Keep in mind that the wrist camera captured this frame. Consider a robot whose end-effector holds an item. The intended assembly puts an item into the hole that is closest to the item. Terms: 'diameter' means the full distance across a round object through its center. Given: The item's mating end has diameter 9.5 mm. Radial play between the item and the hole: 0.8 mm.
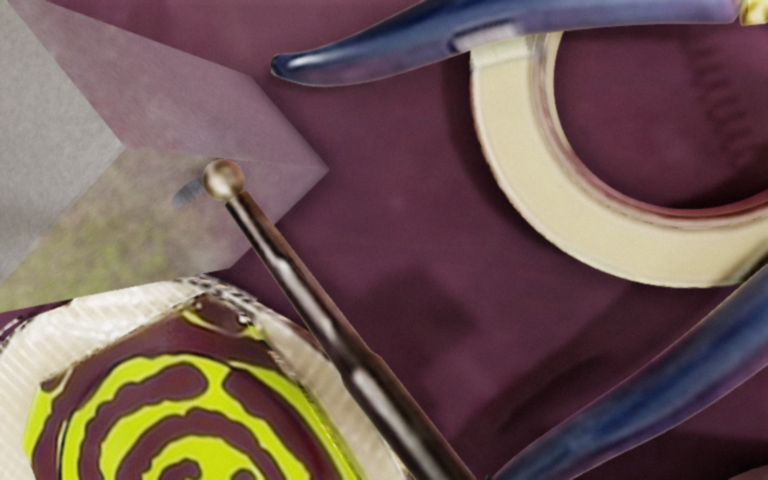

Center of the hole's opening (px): [191, 192]
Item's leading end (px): [211, 163]
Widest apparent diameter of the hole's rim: 48 px
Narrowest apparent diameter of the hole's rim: 17 px
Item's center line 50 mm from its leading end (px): [342, 338]
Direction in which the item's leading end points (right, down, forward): [-0.61, -0.79, 0.10]
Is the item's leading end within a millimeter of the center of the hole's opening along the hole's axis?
Yes
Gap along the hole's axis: 0 mm
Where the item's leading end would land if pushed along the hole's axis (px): [210, 163]
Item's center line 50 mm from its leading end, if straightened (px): [349, 332]
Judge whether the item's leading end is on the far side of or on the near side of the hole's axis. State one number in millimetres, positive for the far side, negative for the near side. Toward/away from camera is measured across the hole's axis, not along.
-7
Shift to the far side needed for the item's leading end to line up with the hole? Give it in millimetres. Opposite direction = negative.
7
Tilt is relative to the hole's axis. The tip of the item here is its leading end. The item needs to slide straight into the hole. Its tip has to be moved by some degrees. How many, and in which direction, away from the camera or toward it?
3 degrees, away from the camera.
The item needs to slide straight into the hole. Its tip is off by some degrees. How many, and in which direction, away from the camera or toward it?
3 degrees, toward the camera.
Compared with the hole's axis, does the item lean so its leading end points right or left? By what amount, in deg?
Right, 2°
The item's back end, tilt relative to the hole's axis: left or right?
Left
